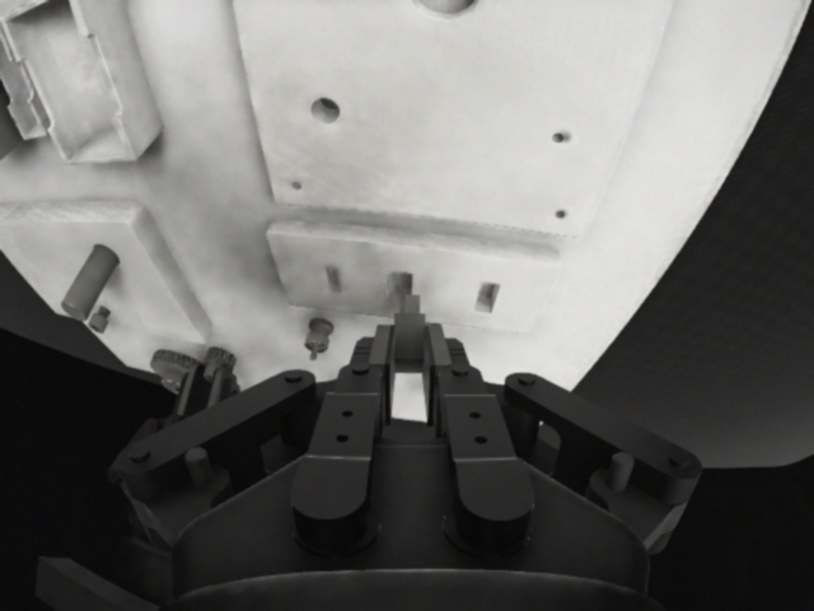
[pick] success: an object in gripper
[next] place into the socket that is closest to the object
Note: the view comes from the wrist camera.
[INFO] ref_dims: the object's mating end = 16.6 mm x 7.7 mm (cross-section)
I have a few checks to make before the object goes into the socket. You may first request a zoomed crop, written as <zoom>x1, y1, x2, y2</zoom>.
<zoom>340, 240, 490, 390</zoom>
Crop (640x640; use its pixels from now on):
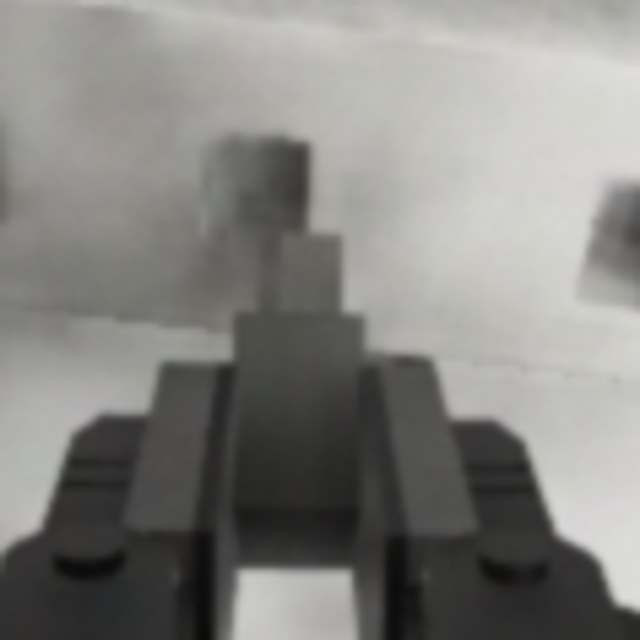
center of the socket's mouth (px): [254, 201]
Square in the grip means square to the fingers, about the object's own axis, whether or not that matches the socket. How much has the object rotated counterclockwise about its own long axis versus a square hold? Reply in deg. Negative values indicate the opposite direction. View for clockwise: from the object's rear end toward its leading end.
0
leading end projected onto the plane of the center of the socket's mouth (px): [308, 209]
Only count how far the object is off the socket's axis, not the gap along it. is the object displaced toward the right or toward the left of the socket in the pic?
toward the right
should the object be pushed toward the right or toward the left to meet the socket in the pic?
toward the left
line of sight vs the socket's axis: 53°
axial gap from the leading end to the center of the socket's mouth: 7.3 mm
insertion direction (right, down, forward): [0.13, -0.81, 0.57]
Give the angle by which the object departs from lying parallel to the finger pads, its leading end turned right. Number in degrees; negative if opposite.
0
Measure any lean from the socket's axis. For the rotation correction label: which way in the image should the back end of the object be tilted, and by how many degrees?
Left, 7°
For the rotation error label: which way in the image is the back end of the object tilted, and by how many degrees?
Right, 7°
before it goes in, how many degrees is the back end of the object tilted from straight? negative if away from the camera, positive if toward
-11°
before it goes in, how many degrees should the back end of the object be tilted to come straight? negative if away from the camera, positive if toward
+11°
